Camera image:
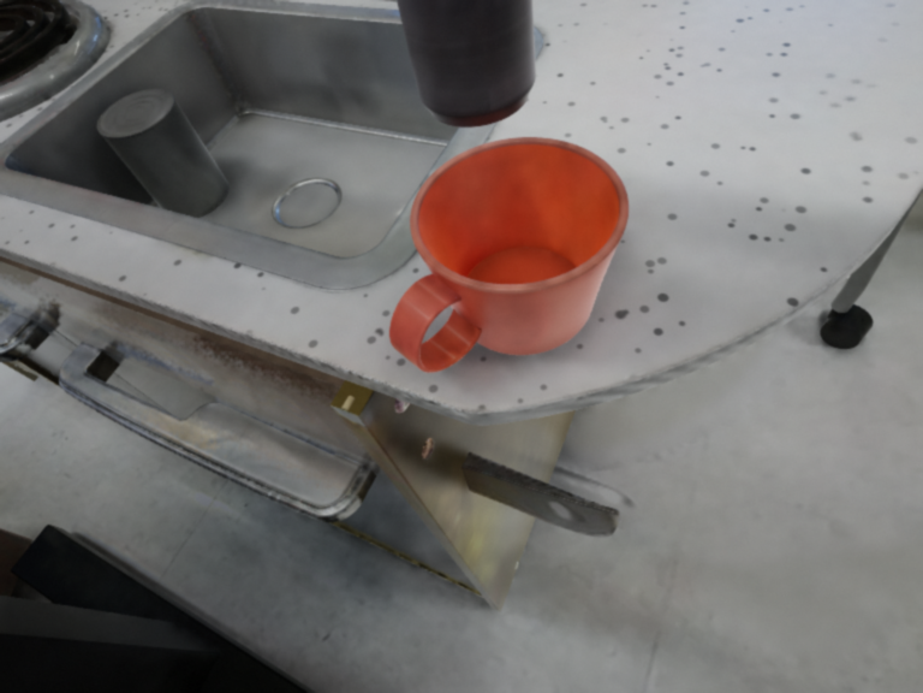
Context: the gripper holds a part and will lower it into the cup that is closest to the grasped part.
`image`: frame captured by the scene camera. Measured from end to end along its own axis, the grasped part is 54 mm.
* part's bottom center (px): [478, 98]
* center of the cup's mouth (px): [515, 205]
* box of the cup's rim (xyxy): [417, 140, 619, 282]
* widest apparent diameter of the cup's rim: 203 px
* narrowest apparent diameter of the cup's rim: 140 px
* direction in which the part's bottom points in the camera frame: [0.16, 0.58, 0.80]
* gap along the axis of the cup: 26.0 mm
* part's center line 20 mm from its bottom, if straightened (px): [467, 8]
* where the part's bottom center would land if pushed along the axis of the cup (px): [489, 184]
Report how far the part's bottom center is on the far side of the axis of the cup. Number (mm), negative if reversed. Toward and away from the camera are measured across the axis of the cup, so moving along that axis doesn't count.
9.3
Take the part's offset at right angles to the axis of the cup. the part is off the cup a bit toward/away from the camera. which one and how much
away, 9.3 mm
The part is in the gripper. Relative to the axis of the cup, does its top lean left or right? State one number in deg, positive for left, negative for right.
1
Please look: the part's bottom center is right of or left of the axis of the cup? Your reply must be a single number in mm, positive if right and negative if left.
-6.6
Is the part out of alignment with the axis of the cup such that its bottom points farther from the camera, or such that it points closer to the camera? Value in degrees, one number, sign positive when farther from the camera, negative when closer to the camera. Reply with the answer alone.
-3
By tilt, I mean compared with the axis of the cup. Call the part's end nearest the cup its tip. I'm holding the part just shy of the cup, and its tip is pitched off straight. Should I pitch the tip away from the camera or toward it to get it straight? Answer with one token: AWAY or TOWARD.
AWAY
